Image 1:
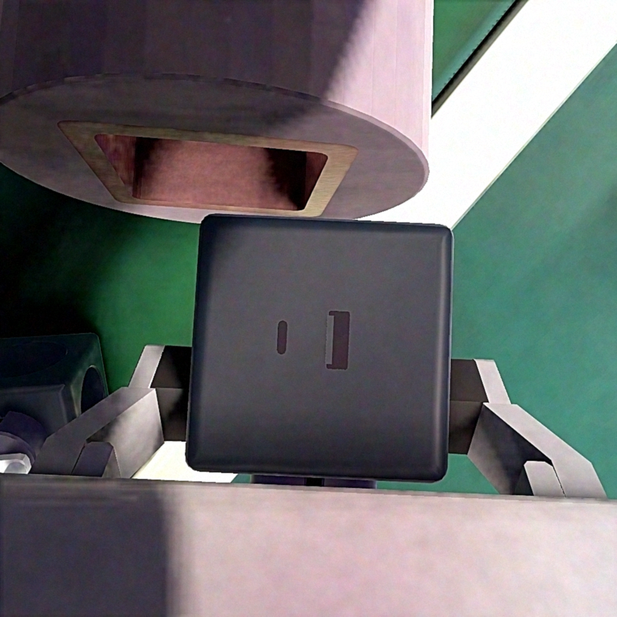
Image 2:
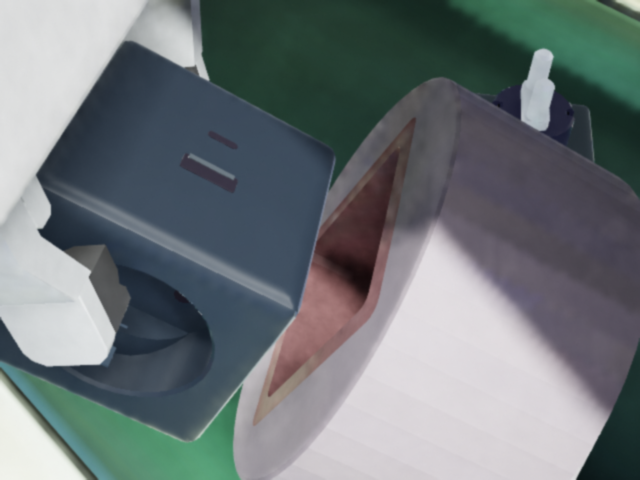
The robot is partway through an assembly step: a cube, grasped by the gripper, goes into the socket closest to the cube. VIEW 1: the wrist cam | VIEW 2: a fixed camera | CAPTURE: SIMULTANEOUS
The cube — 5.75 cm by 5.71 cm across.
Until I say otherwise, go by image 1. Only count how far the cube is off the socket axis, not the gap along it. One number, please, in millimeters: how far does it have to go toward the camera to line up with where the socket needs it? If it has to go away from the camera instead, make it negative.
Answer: -15 mm
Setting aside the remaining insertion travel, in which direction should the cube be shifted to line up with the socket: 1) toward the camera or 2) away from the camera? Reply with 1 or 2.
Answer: 2
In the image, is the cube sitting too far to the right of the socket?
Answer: Yes
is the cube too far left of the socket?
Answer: no
